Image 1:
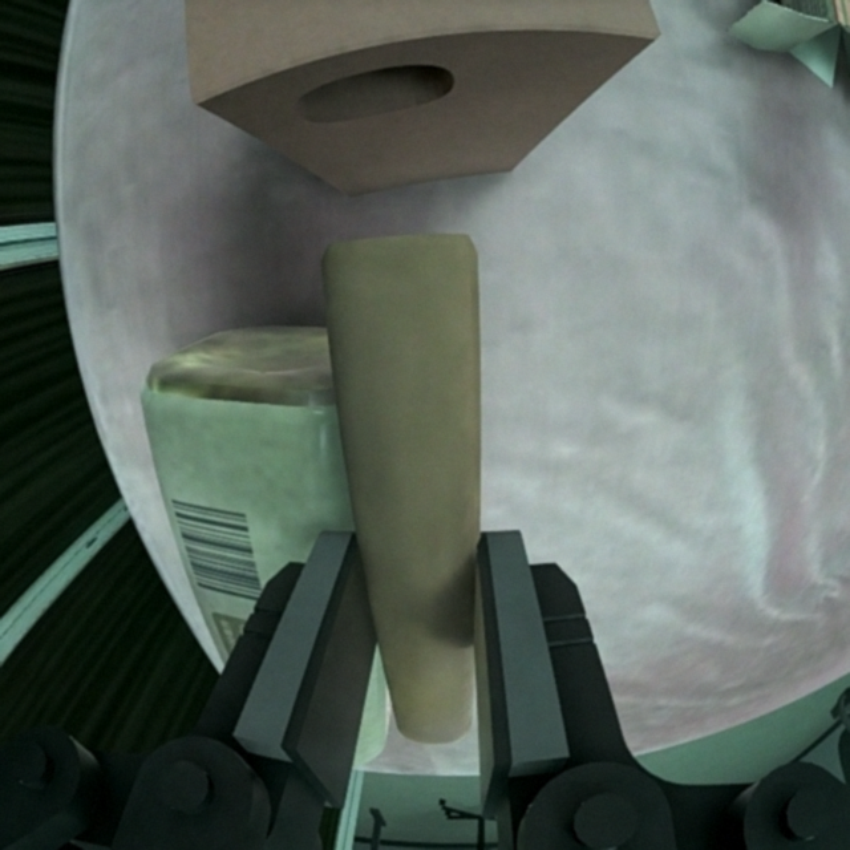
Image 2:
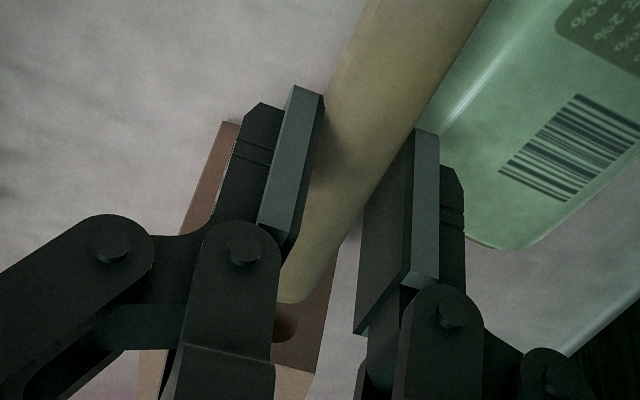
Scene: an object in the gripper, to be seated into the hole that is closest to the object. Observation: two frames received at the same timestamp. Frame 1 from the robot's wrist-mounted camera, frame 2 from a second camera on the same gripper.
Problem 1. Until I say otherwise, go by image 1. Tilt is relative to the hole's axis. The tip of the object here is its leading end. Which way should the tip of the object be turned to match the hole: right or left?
Left

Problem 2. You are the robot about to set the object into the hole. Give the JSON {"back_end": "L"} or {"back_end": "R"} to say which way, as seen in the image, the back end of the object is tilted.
{"back_end": "L"}

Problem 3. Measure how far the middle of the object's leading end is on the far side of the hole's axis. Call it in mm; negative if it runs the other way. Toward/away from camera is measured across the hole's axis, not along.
-0.2

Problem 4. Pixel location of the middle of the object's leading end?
[398, 239]

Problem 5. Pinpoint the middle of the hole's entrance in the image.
[374, 95]

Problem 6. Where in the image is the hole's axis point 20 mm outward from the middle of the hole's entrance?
[405, 252]

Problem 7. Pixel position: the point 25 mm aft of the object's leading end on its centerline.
[411, 439]

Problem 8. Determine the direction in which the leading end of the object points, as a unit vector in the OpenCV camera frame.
[-0.05, -0.92, -0.38]

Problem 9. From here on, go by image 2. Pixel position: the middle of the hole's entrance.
[263, 317]

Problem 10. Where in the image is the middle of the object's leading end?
[276, 279]

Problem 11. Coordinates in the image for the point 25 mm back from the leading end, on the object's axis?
[308, 221]

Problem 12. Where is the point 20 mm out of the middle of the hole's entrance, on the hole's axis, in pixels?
[276, 274]

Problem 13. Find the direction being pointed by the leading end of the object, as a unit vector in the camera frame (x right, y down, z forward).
[-0.32, 0.60, 0.73]

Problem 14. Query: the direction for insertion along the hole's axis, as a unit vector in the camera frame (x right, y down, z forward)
[-0.21, 0.65, 0.73]

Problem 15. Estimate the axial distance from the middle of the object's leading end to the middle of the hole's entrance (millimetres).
18.4 mm

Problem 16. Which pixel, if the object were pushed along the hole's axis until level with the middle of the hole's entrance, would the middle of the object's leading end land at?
[265, 318]

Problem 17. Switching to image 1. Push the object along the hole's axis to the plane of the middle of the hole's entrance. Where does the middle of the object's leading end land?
[370, 95]

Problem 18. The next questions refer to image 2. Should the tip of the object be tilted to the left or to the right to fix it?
The tip should be tilted to the right.

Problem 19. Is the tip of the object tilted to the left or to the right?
The tip is tilted to the left.
